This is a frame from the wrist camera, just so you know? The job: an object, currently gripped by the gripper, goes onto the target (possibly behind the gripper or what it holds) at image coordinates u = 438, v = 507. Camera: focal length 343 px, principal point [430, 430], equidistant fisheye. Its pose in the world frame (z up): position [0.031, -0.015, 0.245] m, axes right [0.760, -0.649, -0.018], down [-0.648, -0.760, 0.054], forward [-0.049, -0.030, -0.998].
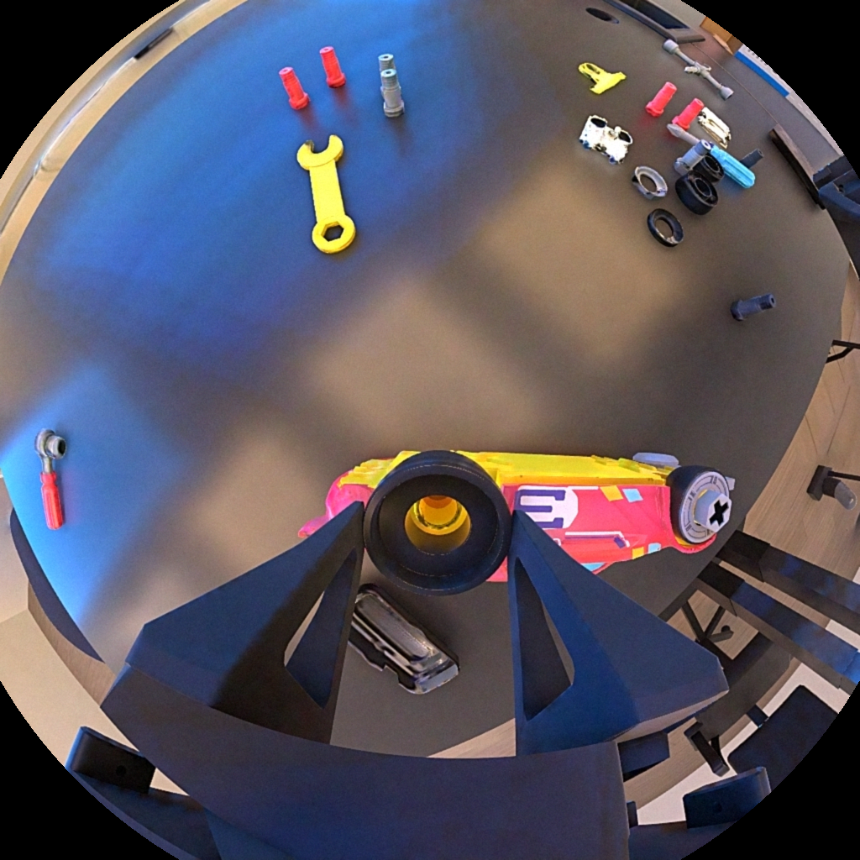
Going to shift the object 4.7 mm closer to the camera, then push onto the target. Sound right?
No. That move goes the wrong way. Swing the object's tail end 6° closer to the camera, pivoting on its leading end. Shift the object 4.7 mm farther from the camera. Then guide it straight on.

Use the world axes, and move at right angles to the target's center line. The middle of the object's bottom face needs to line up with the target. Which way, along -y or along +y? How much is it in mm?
3.5 mm -y

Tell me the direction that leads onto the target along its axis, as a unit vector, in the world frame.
[0.00, 0.00, -1.00]

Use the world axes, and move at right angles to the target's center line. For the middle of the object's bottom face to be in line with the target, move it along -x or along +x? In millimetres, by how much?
3.1 mm -x
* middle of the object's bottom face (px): [438, 508]
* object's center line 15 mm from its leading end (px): [437, 525]
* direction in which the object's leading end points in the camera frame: [0.05, -0.16, 0.99]
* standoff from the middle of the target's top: 16.7 mm
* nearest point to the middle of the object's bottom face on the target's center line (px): [438, 520]
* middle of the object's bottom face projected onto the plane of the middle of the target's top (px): [438, 497]
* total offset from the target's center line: 4.7 mm
